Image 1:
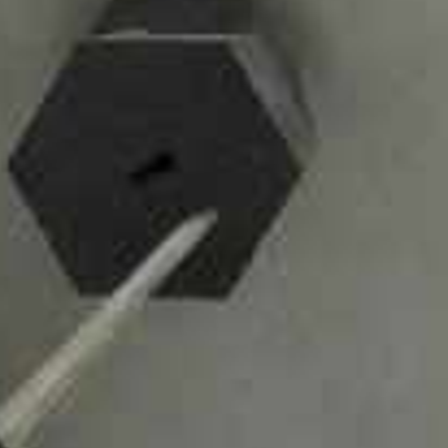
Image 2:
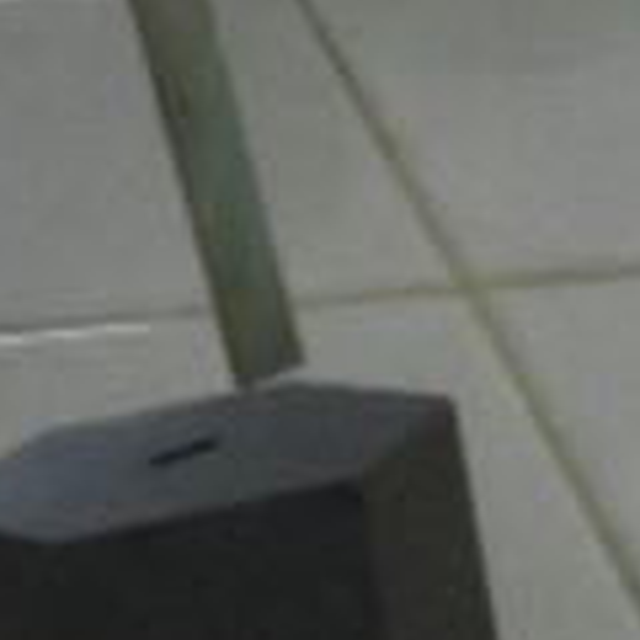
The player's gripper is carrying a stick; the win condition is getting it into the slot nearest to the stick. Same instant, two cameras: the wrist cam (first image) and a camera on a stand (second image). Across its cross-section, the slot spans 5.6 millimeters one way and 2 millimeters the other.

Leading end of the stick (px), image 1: (198, 222)
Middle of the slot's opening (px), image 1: (152, 169)
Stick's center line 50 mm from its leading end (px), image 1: (113, 313)
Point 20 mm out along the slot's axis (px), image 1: (130, 184)
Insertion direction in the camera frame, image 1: [0.18, 0.02, 0.98]
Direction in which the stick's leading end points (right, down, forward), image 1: [0.25, -0.05, 0.97]
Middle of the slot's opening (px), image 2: (185, 452)
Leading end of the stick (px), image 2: (271, 375)
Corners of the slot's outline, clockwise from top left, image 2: (141, 463), (211, 438), (228, 441), (158, 466)
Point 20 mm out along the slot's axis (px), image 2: (117, 146)
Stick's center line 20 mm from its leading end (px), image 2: (185, 59)
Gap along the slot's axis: 5.0 mm
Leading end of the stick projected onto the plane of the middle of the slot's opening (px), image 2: (287, 451)
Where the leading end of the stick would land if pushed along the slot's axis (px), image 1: (202, 217)

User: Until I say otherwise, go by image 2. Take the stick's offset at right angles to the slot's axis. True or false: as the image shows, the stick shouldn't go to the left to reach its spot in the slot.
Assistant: False

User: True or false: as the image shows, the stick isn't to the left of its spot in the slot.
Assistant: True

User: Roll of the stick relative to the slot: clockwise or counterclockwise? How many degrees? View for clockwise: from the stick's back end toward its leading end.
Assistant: Clockwise, 1°

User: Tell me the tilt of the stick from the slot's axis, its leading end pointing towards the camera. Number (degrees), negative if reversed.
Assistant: -4

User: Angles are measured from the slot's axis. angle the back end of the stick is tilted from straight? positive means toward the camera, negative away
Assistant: +4°

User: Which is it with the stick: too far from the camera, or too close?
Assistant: Too close to the camera, 5.5 mm.

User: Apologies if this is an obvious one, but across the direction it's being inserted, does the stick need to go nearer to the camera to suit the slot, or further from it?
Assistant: further

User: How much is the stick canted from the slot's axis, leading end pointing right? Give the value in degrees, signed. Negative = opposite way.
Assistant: 3

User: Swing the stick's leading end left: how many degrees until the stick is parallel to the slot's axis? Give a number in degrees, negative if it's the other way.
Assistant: 3

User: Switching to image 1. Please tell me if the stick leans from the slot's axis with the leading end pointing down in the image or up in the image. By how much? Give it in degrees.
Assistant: Up, 4°

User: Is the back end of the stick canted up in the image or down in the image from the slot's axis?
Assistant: Down
